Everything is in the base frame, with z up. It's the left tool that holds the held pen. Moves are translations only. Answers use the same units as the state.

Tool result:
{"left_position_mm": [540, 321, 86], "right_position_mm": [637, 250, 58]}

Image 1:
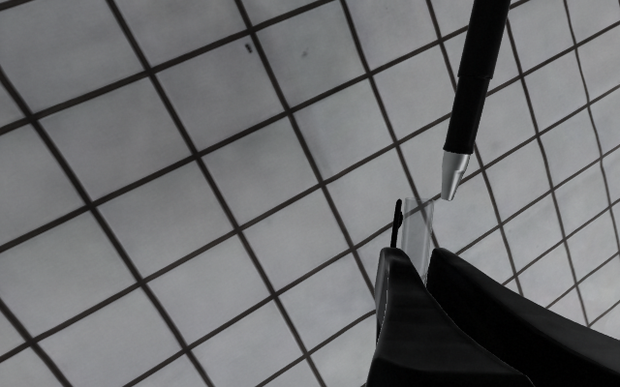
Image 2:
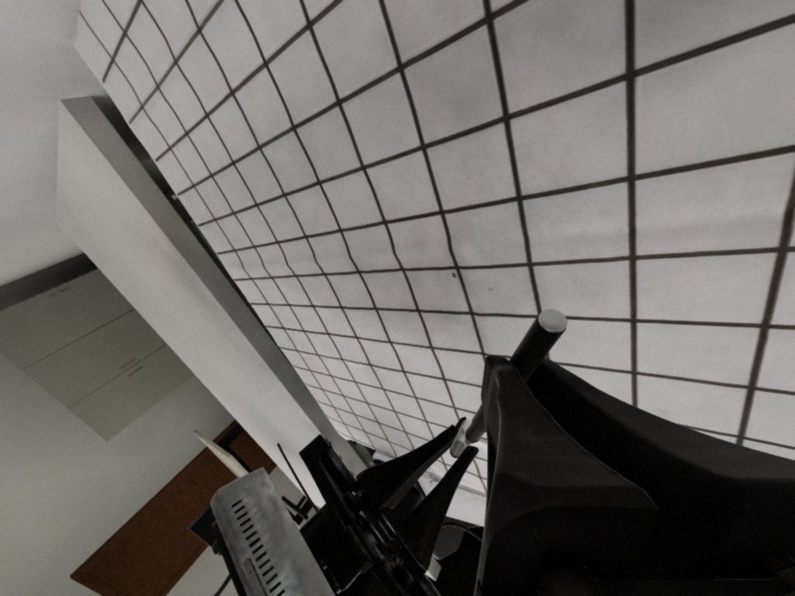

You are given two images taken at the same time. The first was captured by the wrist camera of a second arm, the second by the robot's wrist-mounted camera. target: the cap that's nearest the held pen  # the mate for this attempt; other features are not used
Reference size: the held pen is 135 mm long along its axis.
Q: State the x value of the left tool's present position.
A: 540
